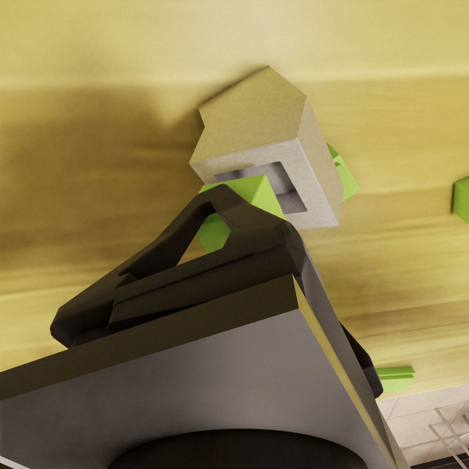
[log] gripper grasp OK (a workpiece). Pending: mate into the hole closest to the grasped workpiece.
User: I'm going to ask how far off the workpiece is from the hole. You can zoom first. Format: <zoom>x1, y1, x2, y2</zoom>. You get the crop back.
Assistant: <zoom>180, 60, 380, 260</zoom>
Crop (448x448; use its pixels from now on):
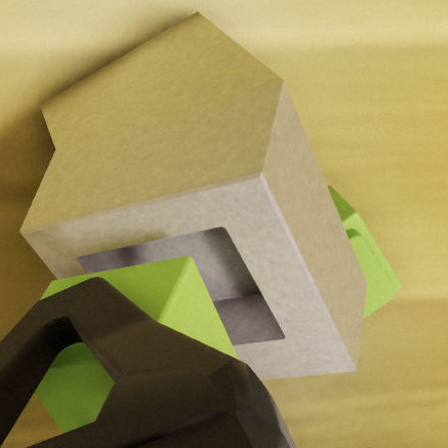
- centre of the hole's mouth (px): (182, 298)
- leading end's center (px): (150, 330)
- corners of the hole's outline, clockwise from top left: (75, 257), (224, 225), (286, 338), (149, 355)
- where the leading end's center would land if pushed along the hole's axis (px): (162, 290)

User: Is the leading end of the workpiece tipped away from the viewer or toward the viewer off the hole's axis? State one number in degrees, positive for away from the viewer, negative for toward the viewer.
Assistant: 8
